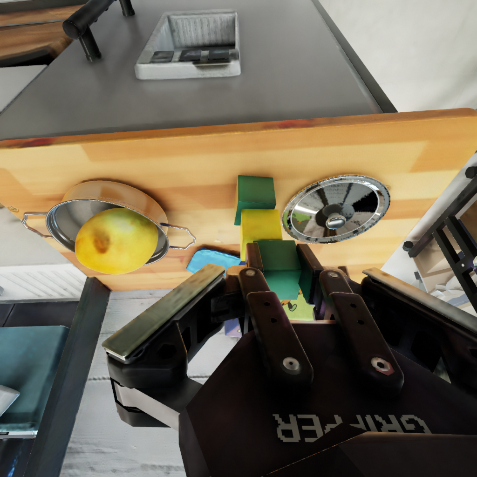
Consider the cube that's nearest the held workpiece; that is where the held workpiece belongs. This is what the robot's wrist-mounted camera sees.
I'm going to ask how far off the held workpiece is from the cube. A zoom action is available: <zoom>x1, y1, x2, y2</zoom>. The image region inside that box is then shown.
<zoom>210, 190, 340, 320</zoom>
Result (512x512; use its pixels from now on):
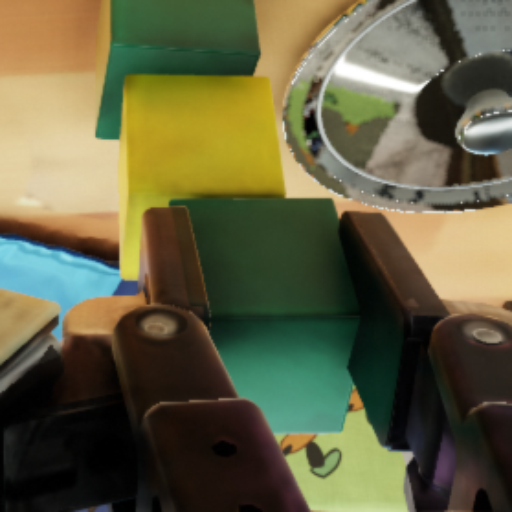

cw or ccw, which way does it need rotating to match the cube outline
cw

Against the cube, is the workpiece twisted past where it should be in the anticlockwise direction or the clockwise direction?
anticlockwise

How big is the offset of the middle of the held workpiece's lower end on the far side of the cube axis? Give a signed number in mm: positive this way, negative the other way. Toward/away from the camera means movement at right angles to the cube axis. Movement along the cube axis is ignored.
-3.1

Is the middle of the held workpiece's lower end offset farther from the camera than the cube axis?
no

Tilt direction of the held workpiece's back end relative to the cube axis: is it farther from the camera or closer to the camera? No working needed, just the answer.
closer

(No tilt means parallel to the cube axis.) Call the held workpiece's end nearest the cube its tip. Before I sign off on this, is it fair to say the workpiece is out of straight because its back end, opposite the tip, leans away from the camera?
No

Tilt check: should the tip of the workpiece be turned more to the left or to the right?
right

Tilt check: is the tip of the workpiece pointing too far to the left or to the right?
left

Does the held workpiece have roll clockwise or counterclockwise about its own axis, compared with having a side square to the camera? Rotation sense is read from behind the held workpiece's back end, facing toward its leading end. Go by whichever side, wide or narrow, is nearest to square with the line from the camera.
clockwise

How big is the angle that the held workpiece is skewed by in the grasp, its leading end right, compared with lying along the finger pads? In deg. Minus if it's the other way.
-1
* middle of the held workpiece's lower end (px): (243, 257)
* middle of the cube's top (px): (199, 241)
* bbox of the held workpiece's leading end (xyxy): [161, 195, 333, 314]
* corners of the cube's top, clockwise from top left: (129, 192), (289, 195), (259, 284), (119, 281)
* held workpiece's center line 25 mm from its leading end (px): (263, 360)
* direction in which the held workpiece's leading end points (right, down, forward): [-0.03, -0.62, 0.78]
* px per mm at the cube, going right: 5.3
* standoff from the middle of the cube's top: 6.3 mm
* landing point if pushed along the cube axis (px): (240, 229)
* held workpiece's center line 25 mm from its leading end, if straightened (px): (256, 383)
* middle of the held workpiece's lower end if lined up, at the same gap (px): (201, 269)
